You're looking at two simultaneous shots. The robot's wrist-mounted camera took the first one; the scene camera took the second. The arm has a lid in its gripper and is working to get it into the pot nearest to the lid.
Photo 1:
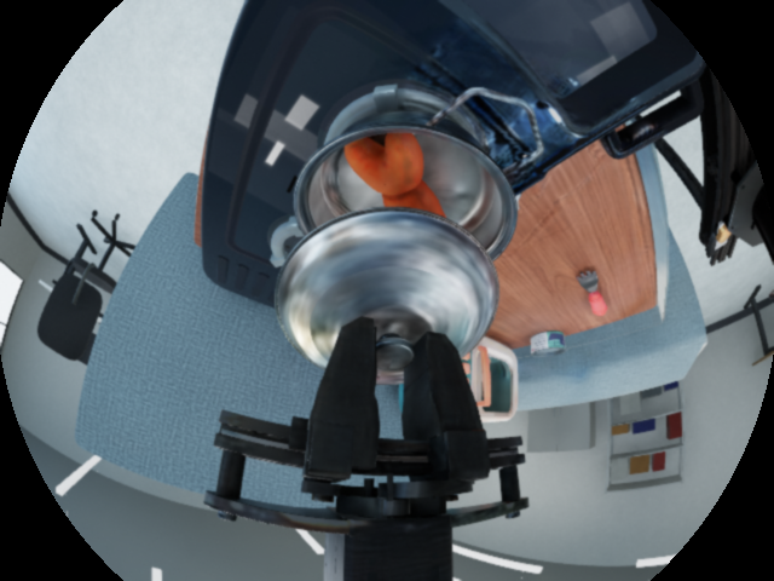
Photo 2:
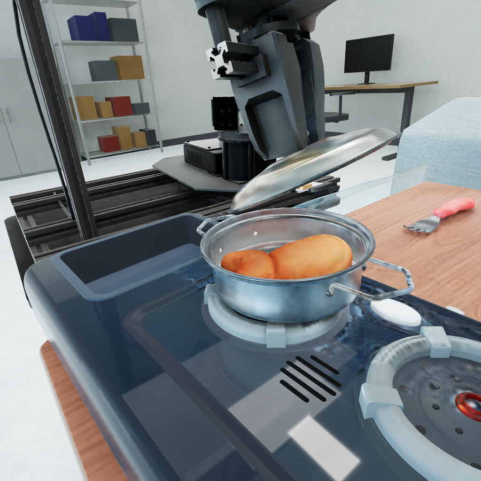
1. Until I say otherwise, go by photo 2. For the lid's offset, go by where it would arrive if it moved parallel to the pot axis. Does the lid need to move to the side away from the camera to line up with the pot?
Yes

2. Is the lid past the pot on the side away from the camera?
No

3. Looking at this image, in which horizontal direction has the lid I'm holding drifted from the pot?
To the right.

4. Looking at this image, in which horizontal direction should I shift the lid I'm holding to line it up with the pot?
To the left.

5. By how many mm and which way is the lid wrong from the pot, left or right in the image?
13.4 mm right

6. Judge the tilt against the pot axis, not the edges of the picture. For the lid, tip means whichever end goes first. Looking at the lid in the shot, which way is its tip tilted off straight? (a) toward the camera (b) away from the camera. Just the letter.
a

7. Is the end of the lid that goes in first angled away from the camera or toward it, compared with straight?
toward

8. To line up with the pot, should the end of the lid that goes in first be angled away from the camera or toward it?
away

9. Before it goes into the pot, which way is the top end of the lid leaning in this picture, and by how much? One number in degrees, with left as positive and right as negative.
23.6°
